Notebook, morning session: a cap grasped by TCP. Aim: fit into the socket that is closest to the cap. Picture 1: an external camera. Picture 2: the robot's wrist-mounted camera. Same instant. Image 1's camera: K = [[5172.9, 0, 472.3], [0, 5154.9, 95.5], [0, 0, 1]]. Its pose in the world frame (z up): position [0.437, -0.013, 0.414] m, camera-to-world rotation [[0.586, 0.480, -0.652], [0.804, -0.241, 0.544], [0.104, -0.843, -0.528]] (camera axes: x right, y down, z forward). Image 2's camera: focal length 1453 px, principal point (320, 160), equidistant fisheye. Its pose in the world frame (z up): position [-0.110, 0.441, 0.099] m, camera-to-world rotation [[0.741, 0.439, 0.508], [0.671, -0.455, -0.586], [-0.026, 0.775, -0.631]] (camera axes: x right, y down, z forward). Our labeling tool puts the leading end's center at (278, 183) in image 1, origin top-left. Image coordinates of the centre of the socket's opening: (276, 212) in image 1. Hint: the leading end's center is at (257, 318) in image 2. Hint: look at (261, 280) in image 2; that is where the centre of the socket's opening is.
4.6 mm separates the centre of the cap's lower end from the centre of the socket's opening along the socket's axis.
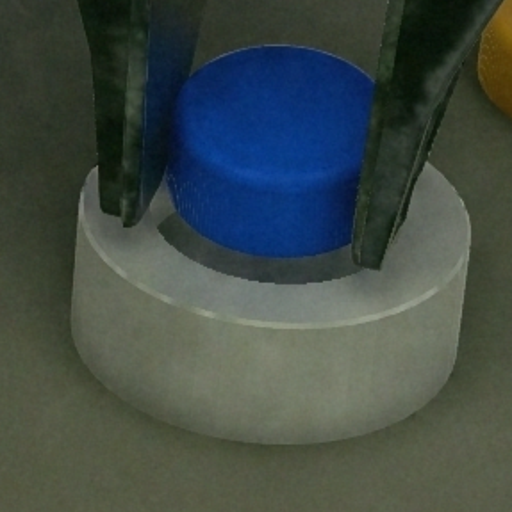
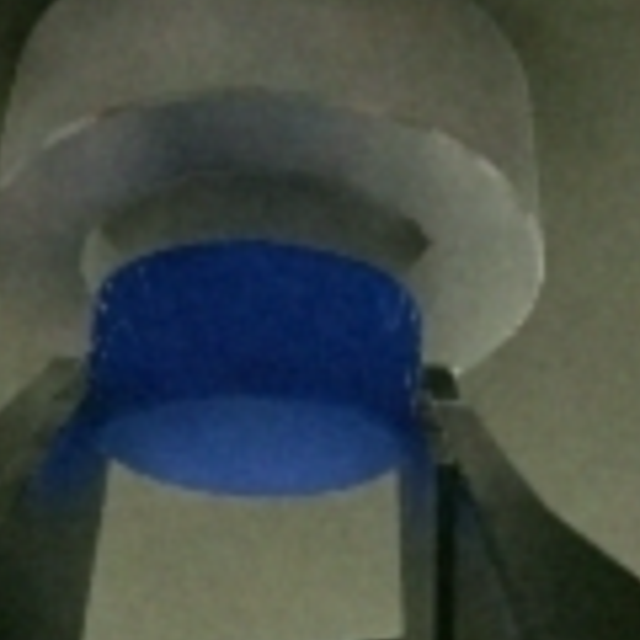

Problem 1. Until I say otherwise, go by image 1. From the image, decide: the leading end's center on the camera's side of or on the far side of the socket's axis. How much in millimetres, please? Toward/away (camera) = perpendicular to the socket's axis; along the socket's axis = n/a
0.5 mm to the far side

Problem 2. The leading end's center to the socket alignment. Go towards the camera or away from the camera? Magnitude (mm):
0.5 mm towards

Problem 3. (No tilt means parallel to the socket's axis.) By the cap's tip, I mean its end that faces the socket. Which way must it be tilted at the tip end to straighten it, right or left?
left

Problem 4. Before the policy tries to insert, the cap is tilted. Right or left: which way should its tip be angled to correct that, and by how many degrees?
Left, 2 degrees

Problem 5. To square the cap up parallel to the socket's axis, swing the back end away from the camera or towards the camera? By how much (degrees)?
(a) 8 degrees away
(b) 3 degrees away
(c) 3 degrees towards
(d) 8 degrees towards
a

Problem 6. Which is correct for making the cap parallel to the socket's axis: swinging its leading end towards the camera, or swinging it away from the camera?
Towards
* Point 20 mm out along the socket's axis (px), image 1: (288, 91)
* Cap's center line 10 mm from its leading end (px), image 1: (282, 128)
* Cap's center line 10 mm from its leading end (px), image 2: (252, 416)
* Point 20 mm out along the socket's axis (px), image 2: (250, 464)
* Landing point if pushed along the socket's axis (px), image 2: (259, 277)
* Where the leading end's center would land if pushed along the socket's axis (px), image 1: (276, 211)
